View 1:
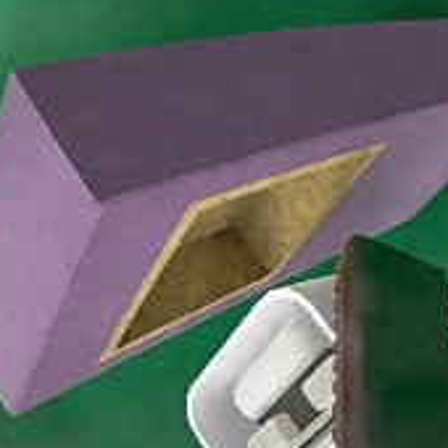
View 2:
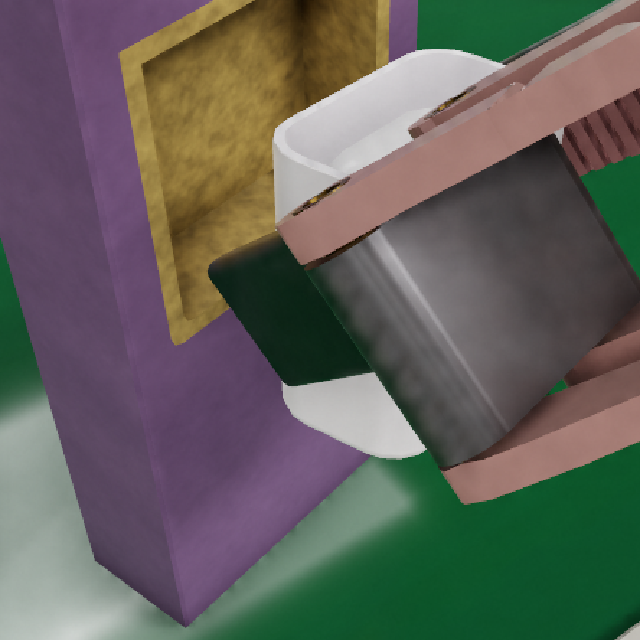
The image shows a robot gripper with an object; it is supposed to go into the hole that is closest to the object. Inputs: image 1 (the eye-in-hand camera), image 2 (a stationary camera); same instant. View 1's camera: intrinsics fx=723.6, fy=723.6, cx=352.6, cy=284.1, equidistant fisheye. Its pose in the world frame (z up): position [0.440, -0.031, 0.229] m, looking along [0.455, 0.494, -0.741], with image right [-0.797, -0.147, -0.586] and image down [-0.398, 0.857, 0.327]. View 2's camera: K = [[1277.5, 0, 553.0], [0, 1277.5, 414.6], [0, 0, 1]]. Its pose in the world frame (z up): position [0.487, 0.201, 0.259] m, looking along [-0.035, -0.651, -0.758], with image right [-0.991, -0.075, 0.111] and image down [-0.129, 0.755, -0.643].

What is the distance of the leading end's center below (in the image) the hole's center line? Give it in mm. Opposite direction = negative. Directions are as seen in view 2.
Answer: 7
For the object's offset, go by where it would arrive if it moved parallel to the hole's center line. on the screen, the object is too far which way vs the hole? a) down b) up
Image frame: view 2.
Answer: a
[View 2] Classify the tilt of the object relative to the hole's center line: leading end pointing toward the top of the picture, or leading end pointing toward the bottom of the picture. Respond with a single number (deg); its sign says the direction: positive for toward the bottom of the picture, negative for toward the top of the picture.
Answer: 6.9
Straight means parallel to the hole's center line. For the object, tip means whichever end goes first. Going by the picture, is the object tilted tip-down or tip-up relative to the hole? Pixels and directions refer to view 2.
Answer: tip-down
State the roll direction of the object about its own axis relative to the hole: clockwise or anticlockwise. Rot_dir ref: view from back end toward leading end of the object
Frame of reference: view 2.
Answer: clockwise
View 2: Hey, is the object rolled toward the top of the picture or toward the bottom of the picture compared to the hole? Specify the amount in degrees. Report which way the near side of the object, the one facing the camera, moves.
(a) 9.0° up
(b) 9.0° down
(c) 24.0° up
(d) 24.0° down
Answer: a
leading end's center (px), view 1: x=298, y=320
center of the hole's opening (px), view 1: x=242, y=250
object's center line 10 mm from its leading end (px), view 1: x=326, y=357
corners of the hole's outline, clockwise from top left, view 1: x=198, y=210, x=374, y=151, x=270, y=275, x=113, y=351
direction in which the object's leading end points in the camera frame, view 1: [-0.60, -0.75, 0.26]
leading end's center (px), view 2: x=345, y=222
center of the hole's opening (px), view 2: x=278, y=133
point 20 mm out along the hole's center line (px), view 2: x=376, y=189
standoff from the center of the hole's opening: 18 mm
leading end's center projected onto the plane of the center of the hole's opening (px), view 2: x=259, y=172
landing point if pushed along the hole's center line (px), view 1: x=248, y=255
